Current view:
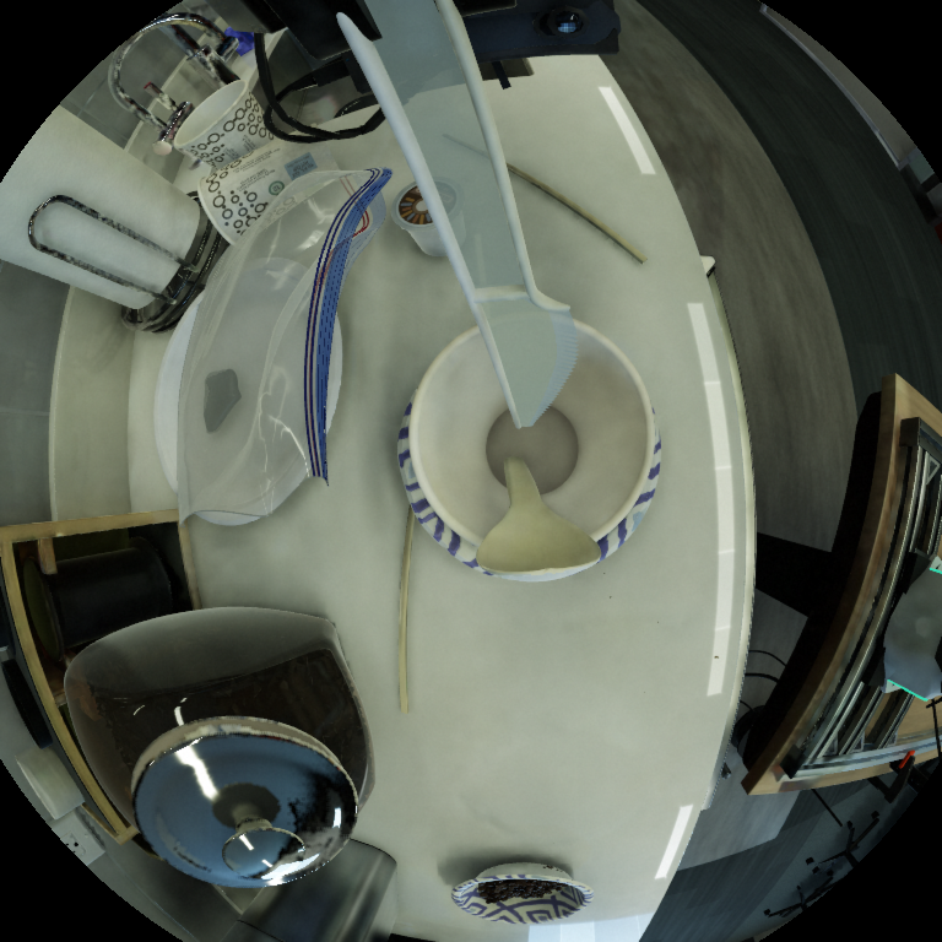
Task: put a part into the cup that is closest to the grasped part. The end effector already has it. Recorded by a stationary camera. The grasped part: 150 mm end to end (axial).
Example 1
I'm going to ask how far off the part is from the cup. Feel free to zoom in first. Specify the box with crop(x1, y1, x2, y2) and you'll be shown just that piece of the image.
crop(350, 170, 820, 640)
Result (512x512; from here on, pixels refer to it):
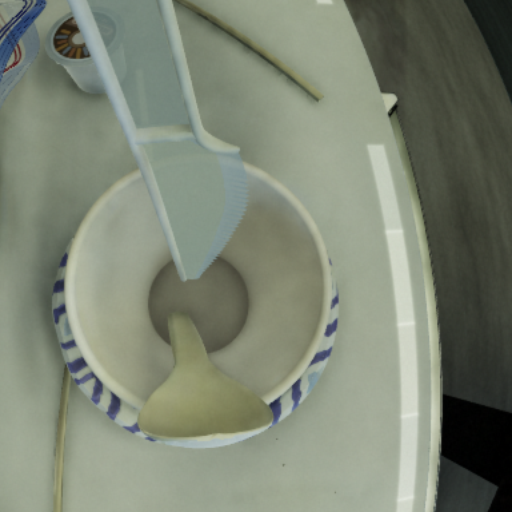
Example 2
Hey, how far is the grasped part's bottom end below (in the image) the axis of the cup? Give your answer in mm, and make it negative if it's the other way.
-0.9
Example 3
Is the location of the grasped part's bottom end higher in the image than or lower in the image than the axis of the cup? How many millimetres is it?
0.9 mm higher
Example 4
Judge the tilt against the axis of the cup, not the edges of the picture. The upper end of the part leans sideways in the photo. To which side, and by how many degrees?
Left, 5°
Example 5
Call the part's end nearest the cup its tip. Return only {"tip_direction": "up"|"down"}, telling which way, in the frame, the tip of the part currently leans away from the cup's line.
{"tip_direction": "down"}
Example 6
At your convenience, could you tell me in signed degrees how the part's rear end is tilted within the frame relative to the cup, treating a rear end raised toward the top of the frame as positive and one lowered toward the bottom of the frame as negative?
+13°
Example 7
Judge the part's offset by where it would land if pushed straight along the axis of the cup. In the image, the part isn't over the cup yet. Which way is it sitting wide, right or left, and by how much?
Left, 1.7 mm
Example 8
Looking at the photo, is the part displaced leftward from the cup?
Yes
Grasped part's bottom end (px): (191, 279)
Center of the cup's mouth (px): (197, 283)
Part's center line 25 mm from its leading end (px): (181, 245)
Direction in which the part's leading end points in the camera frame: [0.24, 0.23, 0.94]
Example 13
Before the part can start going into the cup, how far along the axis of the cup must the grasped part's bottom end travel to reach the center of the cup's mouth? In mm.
Unclear when looking along the axis: about 0 to 14 mm. A look from the side would settle it.
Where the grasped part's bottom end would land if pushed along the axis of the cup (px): (192, 280)
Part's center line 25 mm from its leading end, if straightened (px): (190, 267)
